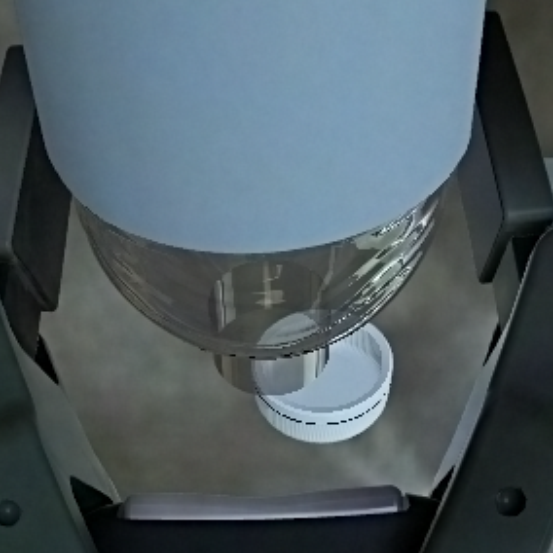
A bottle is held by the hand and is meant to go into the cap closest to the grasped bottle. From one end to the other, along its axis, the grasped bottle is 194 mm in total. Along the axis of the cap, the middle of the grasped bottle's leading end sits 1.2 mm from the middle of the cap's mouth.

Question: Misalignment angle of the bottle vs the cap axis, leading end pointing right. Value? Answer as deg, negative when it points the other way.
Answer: 0
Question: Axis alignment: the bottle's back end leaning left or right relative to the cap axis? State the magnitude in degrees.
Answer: 0 degrees
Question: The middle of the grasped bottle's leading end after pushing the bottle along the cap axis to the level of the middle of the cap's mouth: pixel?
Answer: (271, 354)
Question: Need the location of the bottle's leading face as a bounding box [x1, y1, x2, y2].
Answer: [213, 308, 329, 396]
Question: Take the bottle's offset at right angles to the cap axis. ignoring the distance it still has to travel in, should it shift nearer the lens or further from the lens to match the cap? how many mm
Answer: nearer the lens, 1.4 mm
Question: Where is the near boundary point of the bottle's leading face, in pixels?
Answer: (270, 396)
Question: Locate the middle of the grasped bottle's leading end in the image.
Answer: (271, 350)
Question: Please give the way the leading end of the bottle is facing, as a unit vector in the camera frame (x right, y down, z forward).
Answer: [0.05, 0.85, 0.53]
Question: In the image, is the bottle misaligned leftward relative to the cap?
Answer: Yes
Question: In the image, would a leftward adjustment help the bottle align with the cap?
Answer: No
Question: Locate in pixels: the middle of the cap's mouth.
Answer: (322, 358)
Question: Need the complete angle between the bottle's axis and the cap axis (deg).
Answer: 0 degrees
